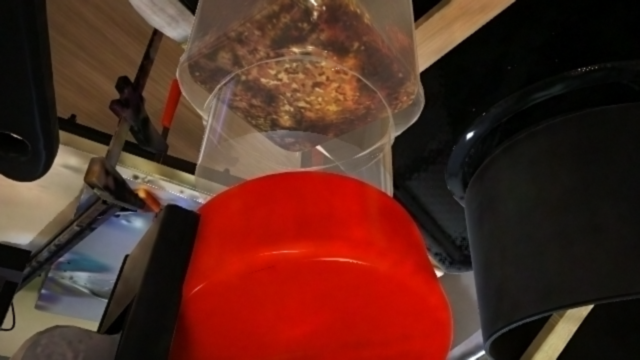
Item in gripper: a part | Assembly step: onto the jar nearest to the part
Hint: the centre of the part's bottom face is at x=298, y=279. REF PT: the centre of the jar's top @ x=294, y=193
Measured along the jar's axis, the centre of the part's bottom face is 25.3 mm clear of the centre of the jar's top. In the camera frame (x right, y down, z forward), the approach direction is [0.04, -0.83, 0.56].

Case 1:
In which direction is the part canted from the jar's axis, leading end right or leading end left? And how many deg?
left, 7°
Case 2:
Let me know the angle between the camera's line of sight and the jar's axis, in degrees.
58°
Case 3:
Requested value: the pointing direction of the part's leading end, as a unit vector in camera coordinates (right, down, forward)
[-0.12, -0.53, 0.84]
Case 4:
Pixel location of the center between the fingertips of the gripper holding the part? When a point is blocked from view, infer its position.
x=291, y=272
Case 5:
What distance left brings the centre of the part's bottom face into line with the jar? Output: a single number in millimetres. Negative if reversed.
3
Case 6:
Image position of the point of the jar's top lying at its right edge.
x=391, y=201
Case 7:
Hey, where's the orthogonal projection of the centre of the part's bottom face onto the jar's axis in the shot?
x=286, y=286
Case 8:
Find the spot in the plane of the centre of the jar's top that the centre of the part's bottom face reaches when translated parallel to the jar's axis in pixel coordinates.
x=305, y=184
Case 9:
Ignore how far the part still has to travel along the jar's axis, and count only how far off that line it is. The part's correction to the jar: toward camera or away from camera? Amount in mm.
Away from camera, 5 mm.
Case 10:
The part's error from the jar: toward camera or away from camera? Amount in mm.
Toward camera, 5 mm.
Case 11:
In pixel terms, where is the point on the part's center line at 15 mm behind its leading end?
x=305, y=334
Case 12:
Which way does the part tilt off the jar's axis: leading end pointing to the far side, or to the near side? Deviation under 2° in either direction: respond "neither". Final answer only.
far side
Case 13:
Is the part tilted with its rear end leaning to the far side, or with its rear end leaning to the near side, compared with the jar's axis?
near side
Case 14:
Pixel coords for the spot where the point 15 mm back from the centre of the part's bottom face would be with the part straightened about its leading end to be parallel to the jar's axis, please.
x=293, y=349
